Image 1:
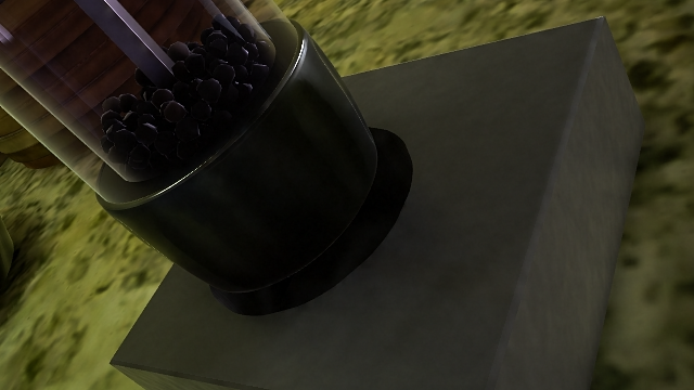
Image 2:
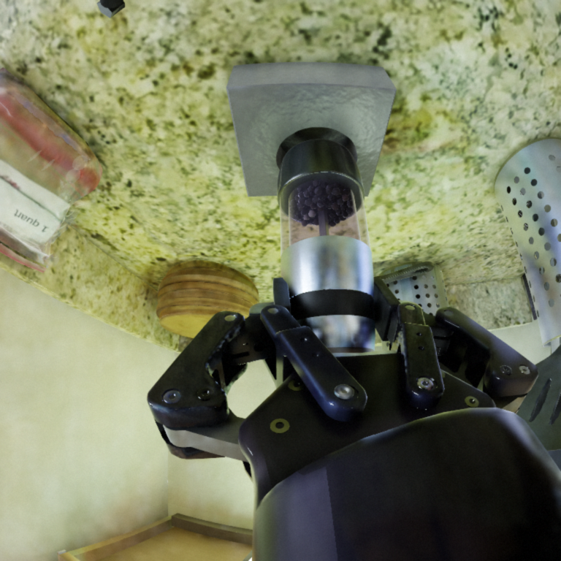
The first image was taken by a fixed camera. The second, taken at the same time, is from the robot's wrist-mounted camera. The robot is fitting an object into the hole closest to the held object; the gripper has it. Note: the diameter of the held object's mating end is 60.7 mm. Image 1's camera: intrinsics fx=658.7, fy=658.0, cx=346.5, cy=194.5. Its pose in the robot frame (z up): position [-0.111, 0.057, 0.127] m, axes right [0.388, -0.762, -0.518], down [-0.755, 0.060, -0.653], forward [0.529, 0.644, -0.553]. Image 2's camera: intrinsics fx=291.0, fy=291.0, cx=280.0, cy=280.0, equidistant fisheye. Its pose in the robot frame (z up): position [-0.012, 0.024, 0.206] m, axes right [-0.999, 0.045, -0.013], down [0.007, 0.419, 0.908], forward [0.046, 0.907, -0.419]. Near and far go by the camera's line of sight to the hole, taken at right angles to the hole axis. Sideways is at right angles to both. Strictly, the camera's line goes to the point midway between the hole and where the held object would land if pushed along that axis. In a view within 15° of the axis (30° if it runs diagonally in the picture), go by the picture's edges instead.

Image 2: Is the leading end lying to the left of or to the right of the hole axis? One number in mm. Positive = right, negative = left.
0.2
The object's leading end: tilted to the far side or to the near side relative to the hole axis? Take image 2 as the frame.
near side
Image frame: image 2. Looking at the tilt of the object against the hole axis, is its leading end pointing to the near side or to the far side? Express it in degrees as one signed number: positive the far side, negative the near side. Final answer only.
-2
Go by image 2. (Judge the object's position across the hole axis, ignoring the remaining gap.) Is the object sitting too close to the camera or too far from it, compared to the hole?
Too far
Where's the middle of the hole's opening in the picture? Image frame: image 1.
(304, 212)
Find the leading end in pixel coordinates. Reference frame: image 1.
(289, 207)
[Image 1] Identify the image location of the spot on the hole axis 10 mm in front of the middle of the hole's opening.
(282, 186)
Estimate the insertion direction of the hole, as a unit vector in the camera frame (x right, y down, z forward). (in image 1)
[0.52, 0.65, 0.55]
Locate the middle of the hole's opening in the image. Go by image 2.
(317, 159)
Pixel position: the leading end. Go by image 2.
(317, 164)
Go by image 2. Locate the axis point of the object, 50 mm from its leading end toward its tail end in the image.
(323, 218)
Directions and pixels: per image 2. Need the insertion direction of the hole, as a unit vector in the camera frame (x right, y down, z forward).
[0.01, -0.91, 0.42]
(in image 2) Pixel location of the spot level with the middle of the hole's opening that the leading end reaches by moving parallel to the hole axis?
(317, 162)
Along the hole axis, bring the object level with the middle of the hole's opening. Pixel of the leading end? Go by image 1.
(296, 214)
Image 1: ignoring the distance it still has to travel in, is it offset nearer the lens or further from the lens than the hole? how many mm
further from the lens, 1.8 mm
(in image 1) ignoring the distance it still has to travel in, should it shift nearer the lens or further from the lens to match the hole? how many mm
nearer the lens, 1.8 mm
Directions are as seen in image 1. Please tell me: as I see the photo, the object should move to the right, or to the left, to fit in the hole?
To the right
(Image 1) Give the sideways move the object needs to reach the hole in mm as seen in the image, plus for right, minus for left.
+1.9 mm
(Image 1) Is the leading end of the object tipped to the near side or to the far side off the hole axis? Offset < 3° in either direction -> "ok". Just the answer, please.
ok
